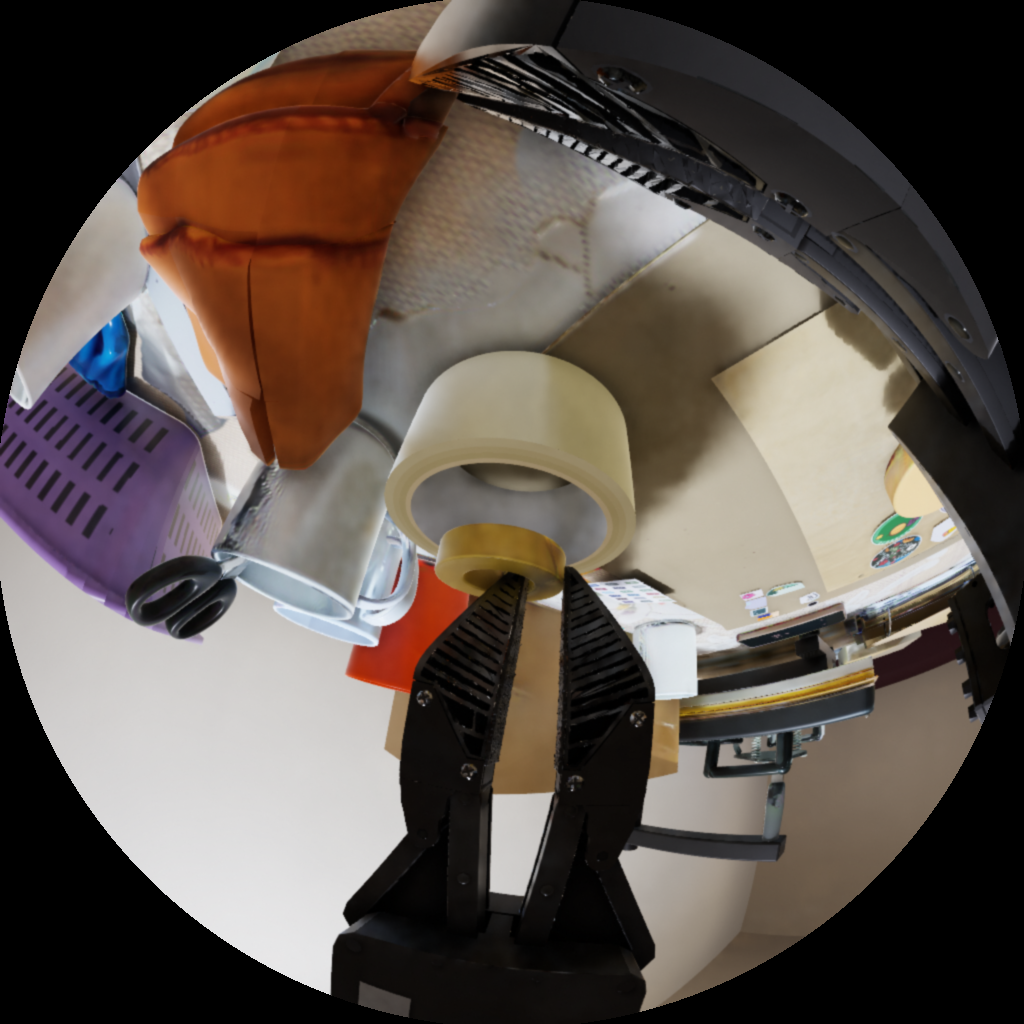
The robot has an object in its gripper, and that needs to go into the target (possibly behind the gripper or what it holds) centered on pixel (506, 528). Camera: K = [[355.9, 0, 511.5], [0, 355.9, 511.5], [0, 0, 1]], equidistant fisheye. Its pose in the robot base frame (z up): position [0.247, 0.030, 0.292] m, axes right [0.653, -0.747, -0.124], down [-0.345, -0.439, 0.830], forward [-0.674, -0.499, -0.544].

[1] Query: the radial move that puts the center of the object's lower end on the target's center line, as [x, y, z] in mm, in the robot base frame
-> [1.4, 0.7, 0.0]
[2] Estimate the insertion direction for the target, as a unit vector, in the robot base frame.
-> [0.00, 0.00, -1.00]
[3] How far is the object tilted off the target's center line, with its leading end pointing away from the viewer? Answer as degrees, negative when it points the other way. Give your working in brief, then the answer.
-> If it were straight, the object would be seen about 64° from end-on
It's seen about 67° from end-on
Its rear end leans 67 - 64 = 3° away from the viewer, so its leading end points toward the viewer
So: -3
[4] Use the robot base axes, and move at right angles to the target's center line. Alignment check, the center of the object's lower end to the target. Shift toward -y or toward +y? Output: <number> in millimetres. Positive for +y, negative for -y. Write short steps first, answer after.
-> Move to the right ≈ 0.3 mm, along [0.59, -0.81, 0.00]
Move away from the viewer ≈ -1.6 mm, along [-0.81, -0.59, 0.00]
y: 0.3 × -0.81 + -1.6 × -0.59 = 0.7 mm
So: 0.7
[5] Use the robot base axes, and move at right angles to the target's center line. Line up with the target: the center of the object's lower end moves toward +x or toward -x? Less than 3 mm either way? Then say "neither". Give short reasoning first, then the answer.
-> Move to the right ≈ 0.3 mm, along [0.59, -0.81, 0.00]
Move away from the viewer ≈ -1.6 mm, along [-0.81, -0.59, 0.00]
x: 0.3 × 0.59 + -1.6 × -0.81 = 1.5 mm
So: neither
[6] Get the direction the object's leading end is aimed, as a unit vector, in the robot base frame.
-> [0.03, 0.04, -1.00]
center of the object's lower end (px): (502, 552)
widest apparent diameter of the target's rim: 198 px
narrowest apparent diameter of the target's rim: 104 px
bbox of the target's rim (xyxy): [410, 463, 607, 570]
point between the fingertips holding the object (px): (546, 568)
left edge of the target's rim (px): (411, 513)
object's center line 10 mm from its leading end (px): (499, 577)
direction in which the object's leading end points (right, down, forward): [0.12, -0.86, 0.50]
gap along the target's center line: 9.7 mm
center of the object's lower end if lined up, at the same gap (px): (503, 551)
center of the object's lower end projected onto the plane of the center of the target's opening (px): (506, 530)
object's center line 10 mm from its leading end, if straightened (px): (498, 577)
